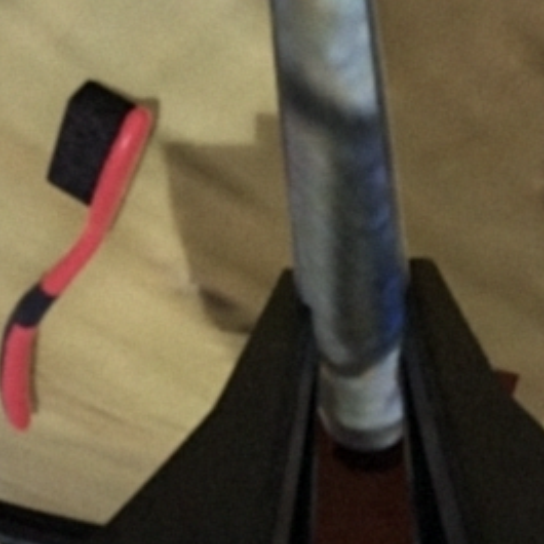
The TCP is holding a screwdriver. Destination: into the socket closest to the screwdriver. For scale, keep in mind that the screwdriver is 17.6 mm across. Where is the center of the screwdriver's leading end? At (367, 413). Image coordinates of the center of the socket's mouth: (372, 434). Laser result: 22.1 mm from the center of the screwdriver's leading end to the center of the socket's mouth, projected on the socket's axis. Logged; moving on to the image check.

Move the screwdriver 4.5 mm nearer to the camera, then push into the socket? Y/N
No. That move goes the wrong way. Move the screwdriver 4.5 mm further from the camera. Then push it straight in.
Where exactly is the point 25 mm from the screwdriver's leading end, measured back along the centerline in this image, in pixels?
(360, 353)
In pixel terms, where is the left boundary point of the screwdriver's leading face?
(322, 417)
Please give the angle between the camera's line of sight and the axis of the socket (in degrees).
23°
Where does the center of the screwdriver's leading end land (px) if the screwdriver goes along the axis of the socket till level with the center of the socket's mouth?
(371, 451)
